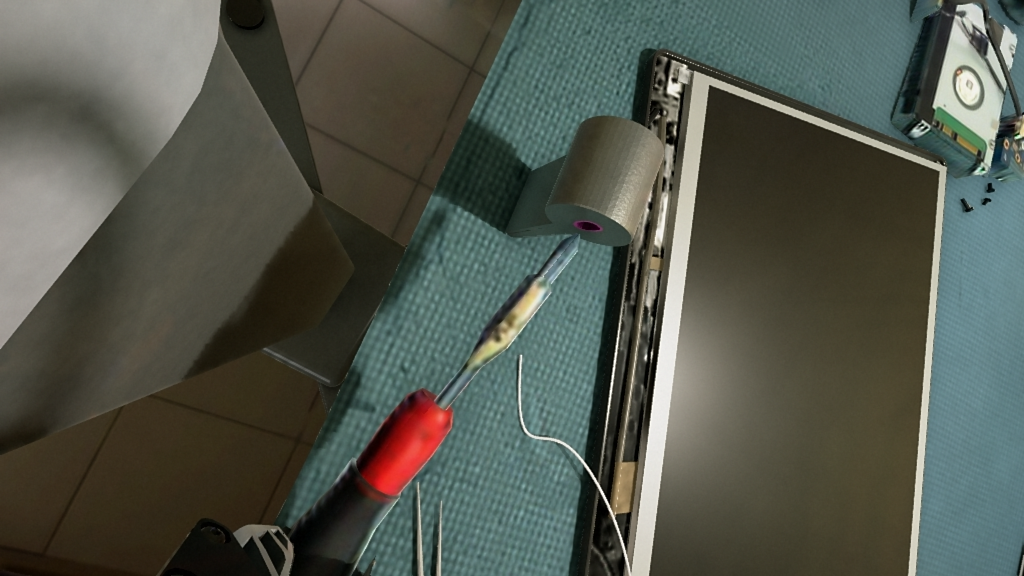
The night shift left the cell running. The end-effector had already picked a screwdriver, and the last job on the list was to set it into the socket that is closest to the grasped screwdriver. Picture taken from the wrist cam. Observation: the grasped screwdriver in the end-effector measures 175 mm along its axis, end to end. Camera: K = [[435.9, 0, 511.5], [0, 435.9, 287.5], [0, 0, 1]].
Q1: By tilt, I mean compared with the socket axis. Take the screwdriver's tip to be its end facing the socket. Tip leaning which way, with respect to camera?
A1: Toward the camera.
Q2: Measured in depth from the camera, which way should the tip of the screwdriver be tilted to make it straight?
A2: Away from the camera
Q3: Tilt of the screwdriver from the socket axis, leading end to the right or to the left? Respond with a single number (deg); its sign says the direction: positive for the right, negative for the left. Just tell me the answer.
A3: +15
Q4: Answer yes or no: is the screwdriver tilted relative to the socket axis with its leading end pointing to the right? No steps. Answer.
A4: yes
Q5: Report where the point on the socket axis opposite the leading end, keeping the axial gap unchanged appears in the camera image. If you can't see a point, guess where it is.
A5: (584, 232)
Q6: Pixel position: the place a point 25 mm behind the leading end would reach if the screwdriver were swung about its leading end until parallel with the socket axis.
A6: (551, 301)
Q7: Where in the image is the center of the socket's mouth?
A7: (587, 226)
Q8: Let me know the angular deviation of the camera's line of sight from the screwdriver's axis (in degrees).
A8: 75°
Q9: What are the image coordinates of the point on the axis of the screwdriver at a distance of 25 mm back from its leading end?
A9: (534, 292)
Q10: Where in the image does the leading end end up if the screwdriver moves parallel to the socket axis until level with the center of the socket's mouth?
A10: (580, 227)
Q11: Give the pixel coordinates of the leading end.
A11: (578, 233)
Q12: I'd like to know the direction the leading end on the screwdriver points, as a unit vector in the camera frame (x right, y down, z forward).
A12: [0.59, -0.80, 0.07]
